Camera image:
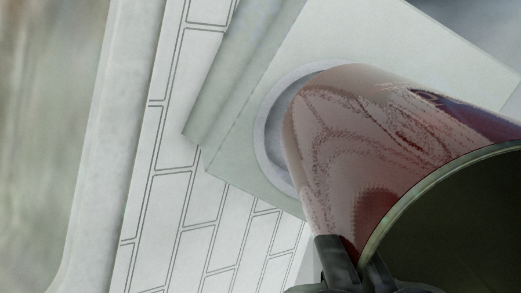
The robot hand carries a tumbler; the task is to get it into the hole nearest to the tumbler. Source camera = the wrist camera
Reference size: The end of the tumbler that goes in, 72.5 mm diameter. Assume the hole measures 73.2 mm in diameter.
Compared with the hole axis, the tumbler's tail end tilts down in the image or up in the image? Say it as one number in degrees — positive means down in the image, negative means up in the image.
1
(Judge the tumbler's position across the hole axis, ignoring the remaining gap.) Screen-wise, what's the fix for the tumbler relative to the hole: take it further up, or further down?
Take it further down on the screen.
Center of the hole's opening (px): (328, 134)
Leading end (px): (348, 131)
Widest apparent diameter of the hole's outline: 132 px
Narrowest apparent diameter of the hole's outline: 120 px
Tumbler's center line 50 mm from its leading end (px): (385, 168)
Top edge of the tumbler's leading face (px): (353, 62)
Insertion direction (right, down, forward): [-0.10, -0.32, 0.94]
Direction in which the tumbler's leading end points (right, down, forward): [-0.12, -0.34, 0.93]
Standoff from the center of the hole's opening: 35.6 mm
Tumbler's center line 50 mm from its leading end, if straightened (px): (384, 166)
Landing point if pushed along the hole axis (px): (329, 112)
